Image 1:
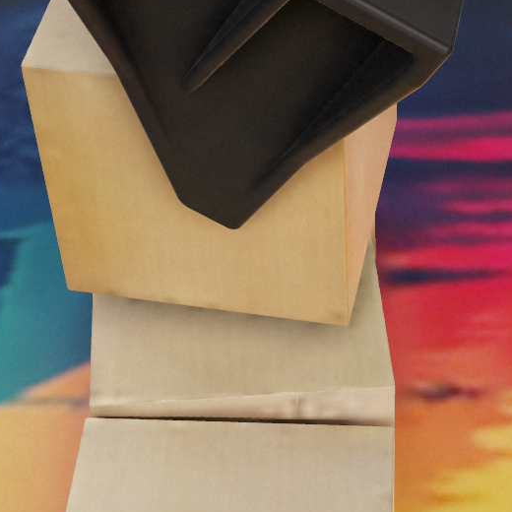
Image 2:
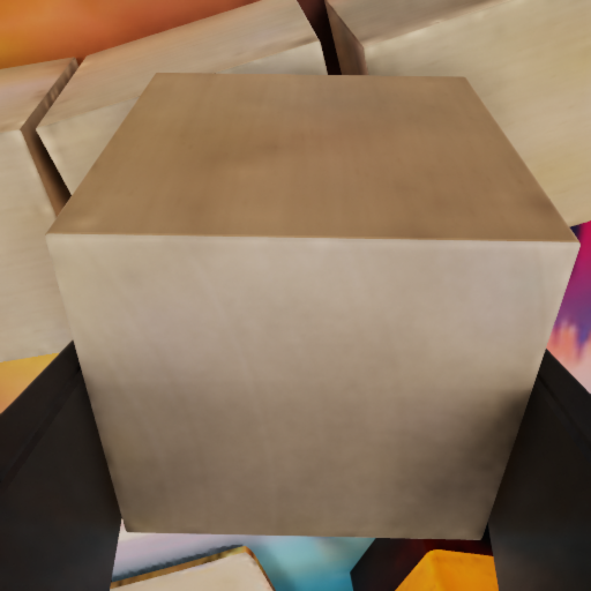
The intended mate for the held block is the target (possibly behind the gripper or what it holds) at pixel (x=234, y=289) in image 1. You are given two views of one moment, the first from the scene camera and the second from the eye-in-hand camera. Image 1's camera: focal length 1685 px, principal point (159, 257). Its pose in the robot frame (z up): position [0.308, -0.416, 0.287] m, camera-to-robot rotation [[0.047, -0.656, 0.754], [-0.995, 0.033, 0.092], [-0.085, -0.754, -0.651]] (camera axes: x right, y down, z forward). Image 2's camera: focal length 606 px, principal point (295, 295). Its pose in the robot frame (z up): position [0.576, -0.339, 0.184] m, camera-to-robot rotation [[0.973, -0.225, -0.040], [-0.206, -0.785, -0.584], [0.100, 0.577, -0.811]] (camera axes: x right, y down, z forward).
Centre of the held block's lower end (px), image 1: (237, 202)
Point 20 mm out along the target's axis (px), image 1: (228, 212)
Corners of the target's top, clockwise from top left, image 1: (94, 205), (364, 186), (396, 386), (87, 406)
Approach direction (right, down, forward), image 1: [0.09, 0.75, 0.65]
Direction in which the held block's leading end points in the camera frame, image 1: [0.10, 0.67, 0.73]
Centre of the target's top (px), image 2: (222, 209)
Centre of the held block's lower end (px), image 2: (307, 208)
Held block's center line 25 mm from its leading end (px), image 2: (307, 274)
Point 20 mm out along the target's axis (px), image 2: (222, 256)
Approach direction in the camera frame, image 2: [-0.10, -0.58, 0.81]
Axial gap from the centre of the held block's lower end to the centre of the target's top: 7.3 mm
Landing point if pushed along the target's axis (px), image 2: (303, 193)
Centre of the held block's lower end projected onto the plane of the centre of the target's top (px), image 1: (239, 230)
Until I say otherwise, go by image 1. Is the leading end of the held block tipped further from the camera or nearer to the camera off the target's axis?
Further
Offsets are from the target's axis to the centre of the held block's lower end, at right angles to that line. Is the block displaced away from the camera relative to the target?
Yes
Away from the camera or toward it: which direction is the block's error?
Away from the camera.
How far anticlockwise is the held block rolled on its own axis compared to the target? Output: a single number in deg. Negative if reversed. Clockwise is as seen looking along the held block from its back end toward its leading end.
-16
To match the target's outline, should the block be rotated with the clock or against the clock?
against
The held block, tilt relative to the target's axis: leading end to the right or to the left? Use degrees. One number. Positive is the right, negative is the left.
1
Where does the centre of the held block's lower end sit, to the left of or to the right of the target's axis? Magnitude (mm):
1.9 mm right
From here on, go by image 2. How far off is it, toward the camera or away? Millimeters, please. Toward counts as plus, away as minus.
+1.6 mm
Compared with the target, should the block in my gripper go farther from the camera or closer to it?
It should go farther from the camera.
